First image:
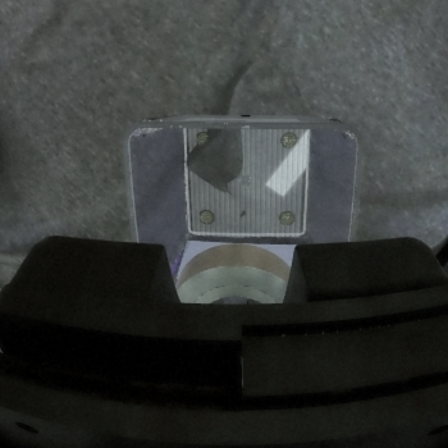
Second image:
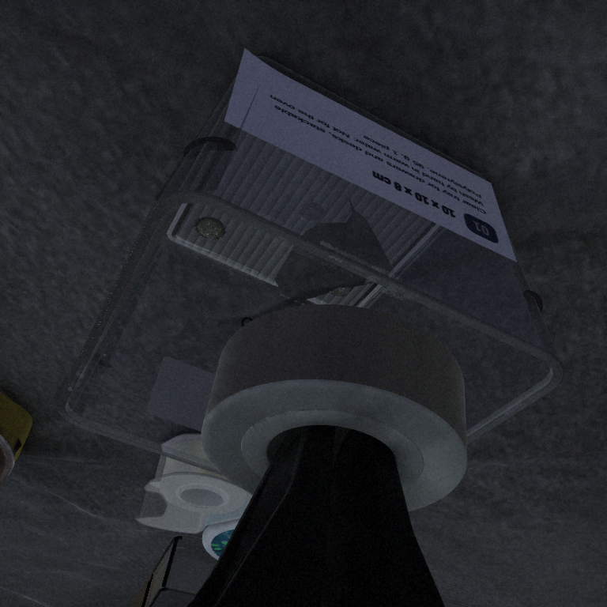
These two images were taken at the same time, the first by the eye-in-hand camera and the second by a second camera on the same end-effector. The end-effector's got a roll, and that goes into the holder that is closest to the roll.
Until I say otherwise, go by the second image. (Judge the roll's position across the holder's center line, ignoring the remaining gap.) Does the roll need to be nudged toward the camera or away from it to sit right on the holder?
Away from it
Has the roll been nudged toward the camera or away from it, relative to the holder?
Toward it
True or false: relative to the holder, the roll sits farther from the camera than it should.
False
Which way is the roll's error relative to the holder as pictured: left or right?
Right
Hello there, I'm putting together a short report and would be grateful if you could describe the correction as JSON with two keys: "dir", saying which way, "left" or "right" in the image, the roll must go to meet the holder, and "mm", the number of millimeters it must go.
{"dir": "left", "mm": 12.1}
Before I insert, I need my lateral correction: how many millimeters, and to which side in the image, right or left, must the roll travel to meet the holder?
12.1 mm, left
